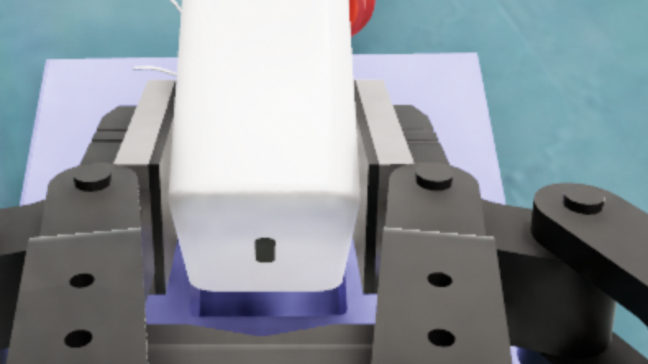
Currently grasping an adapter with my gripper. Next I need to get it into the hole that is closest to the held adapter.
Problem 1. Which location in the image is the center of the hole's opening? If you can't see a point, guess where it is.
[267, 195]
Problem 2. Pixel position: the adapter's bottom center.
[266, 174]
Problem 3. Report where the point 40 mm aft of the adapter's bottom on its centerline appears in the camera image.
[265, 78]
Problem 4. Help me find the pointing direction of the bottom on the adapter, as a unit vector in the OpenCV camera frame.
[0.00, 0.55, 0.84]
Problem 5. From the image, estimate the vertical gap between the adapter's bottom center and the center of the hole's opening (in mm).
4.5 mm
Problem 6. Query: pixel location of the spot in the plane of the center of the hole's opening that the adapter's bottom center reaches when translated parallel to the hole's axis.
[266, 184]
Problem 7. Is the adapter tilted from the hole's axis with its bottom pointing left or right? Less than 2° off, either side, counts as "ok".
ok
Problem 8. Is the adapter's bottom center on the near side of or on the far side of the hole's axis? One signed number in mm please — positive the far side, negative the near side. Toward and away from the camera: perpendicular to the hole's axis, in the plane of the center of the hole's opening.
2.7
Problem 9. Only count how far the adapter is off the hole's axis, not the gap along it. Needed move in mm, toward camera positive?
2.7 mm
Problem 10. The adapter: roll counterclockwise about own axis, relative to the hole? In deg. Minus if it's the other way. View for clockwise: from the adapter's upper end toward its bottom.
-1
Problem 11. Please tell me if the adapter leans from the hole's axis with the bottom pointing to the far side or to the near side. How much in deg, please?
Far side, 3°
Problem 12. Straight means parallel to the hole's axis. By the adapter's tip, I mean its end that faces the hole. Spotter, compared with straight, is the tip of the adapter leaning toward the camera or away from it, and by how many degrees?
Away from the camera, 3°
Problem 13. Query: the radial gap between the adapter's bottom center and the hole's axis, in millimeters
2.7 mm
